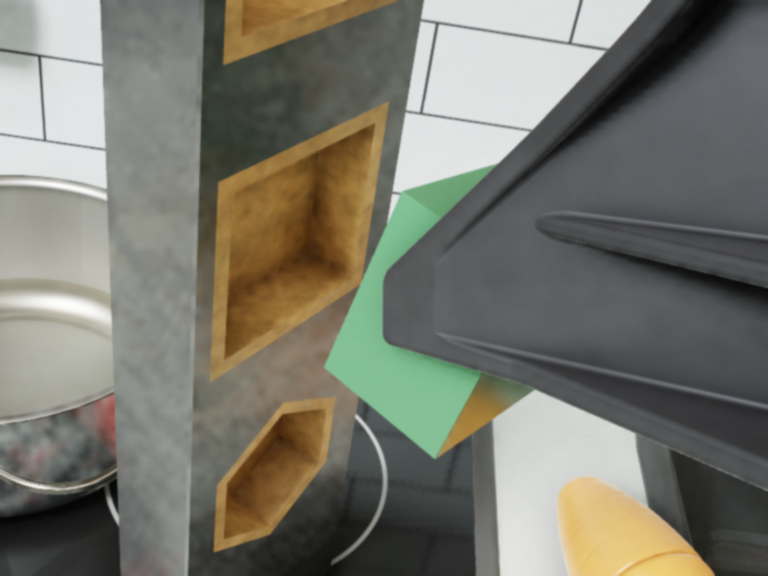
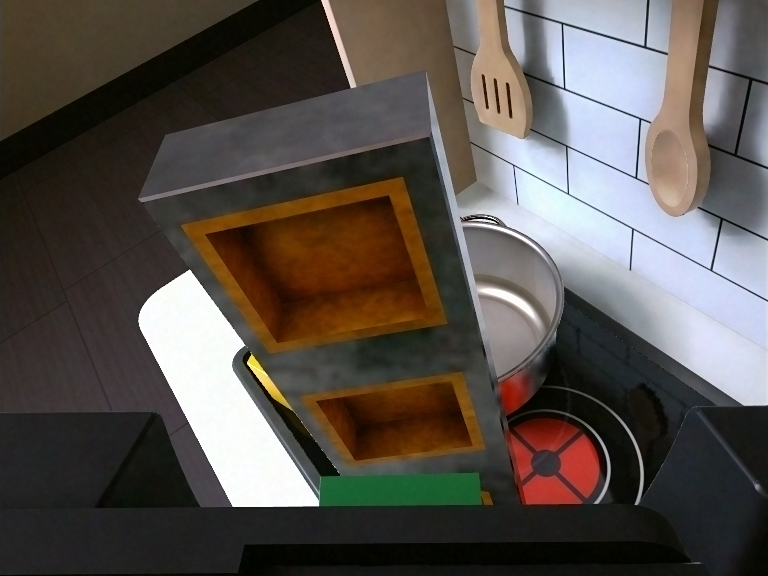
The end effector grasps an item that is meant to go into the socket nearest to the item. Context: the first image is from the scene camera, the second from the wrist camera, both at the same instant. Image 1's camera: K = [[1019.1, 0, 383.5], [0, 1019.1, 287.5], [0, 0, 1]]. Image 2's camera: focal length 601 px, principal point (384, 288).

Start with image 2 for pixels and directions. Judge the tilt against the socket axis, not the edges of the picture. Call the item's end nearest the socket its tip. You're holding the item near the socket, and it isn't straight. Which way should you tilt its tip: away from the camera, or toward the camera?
away

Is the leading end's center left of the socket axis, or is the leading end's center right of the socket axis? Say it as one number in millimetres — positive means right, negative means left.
0

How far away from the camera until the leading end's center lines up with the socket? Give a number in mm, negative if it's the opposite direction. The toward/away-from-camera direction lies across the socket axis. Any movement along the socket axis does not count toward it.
9

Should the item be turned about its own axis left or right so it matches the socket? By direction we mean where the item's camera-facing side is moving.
Left
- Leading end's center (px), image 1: (421, 259)
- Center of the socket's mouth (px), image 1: (300, 240)
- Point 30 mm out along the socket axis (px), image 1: (421, 312)
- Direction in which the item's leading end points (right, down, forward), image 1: [-0.74, -0.57, 0.36]
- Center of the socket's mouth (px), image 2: (398, 424)
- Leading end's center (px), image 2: (400, 496)
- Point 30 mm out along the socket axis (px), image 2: (400, 523)
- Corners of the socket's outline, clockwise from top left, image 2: (315, 401), (451, 381), (473, 445), (355, 460)
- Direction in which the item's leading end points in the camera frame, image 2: [-0.01, -0.82, 0.57]
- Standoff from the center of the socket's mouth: 27 mm
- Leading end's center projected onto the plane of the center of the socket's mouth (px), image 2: (399, 408)
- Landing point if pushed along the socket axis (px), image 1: (312, 198)
